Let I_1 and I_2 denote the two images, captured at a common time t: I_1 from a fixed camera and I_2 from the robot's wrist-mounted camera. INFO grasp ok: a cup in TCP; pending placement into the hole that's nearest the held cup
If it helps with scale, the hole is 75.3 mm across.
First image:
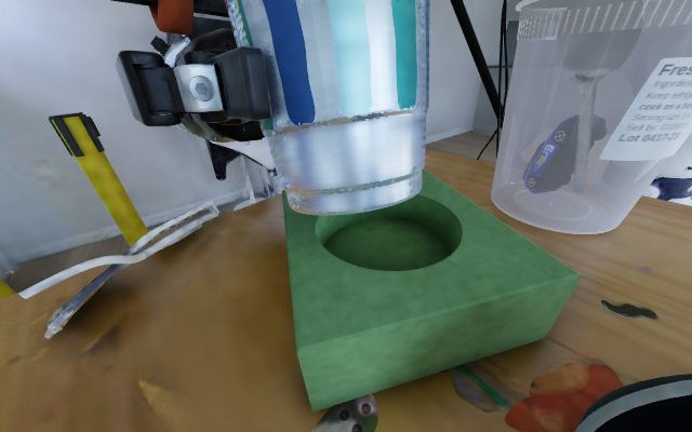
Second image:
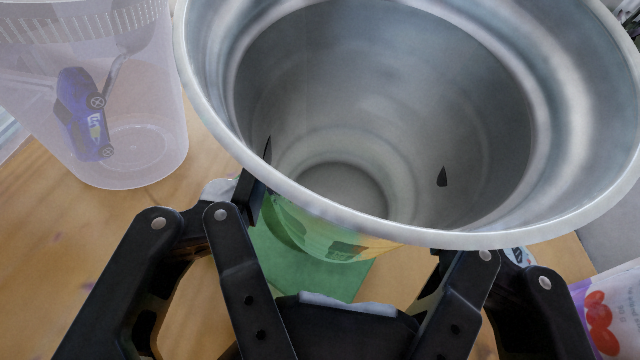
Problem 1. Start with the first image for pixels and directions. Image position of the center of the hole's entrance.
(386, 221)
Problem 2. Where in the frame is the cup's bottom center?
(354, 194)
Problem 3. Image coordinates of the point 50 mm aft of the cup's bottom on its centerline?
(339, 85)
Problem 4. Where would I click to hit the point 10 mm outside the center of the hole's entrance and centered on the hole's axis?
(386, 204)
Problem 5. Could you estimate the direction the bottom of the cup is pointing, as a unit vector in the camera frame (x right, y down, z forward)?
[0.15, 0.94, 0.31]
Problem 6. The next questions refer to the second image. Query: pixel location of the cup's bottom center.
(336, 208)
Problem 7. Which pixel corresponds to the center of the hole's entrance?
(316, 202)
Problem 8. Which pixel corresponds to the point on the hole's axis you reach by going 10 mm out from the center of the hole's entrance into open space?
(318, 194)
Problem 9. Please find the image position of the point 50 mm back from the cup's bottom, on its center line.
(351, 172)
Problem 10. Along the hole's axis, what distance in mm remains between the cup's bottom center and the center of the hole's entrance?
16 mm
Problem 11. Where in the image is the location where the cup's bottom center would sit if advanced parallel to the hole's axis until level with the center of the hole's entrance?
(330, 220)
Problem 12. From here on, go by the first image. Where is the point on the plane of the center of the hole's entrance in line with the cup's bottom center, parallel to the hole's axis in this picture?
(355, 221)
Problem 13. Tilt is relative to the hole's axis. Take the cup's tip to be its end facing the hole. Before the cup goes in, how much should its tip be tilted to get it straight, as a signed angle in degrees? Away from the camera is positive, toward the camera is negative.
+13°
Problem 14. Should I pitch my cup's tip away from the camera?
Yes.
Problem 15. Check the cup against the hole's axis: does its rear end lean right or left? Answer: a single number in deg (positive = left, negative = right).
7
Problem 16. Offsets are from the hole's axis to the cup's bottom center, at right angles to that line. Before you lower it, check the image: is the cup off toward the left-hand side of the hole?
Yes
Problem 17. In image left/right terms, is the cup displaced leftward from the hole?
Yes
